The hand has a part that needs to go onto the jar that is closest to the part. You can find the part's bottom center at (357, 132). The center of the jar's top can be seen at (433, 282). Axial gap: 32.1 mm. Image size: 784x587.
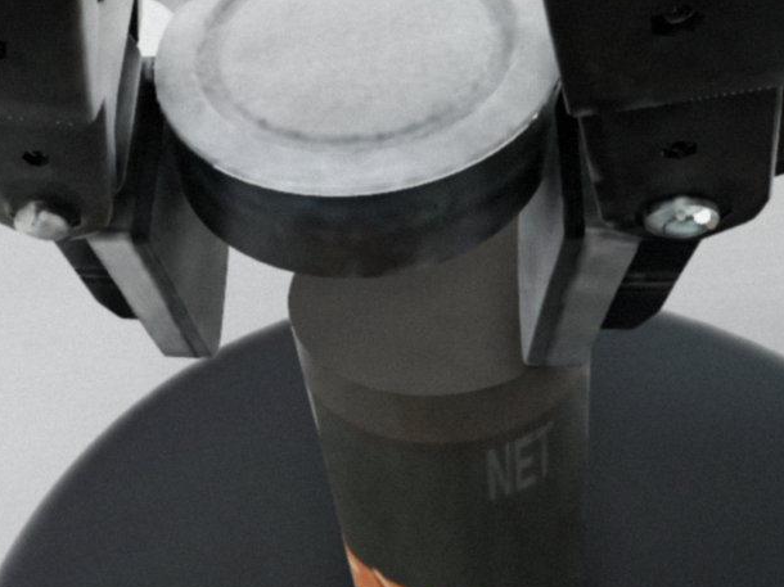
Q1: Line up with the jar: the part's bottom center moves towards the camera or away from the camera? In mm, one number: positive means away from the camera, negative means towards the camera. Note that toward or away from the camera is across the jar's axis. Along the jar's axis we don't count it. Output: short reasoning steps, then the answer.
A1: Bottom at (357, 132), jar at (433, 282)
Gap along the axis ≈ 32.1 mm
Pushed straight on, it lands at (391, 337)
Its miss has a component of 49.0 px towards the camera
Scale that way ≈ 5.19 px/mm
Offset = 49.0 / 5.19 = 9.4 mm
So: 9.4

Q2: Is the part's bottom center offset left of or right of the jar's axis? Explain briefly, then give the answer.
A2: Bottom at (357, 132), jar at (433, 282)
Gap along the axis ≈ 32.1 mm
Pushed straight on, it lands at (391, 337)
Its miss has a component of 48.7 px left
Scale that way ≈ 7.67 px/mm
Offset = 48.7 / 7.67 = 6.3 mm
So: Left

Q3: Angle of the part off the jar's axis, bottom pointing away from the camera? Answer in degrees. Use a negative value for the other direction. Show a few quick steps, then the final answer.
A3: Bottom at (357, 132)
10 mm back along its center line: (352, 61)
If it were straight, that would be at (344, 52)
The difference has a component of 8.6 px towards the camera
At about 4.81 px/mm, that's 8.6 / 4.81 = 1.8 mm
Its top leans asin(1.8 / 10) = 10° that way, so its bottom points away from the camera
So: 10

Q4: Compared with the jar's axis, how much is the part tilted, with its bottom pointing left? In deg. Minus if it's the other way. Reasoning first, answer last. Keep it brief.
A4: Bottom at (357, 132)
10 mm back along its center line: (352, 61)
If it were straight, that would be at (344, 52)
The difference has a component of 7.3 px right
At about 9.93 px/mm, that's 7.3 / 9.93 = 0.7 mm
Its top leans asin(0.7 / 10) = 4° that way, so its bottom points left
So: 4
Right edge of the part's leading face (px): (550, 111)
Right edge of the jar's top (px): (590, 261)
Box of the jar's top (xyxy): [290, 191, 591, 392]
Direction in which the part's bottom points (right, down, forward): [0.18, 0.62, 0.77]
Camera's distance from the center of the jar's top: 13.6 cm
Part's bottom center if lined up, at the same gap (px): (408, 78)
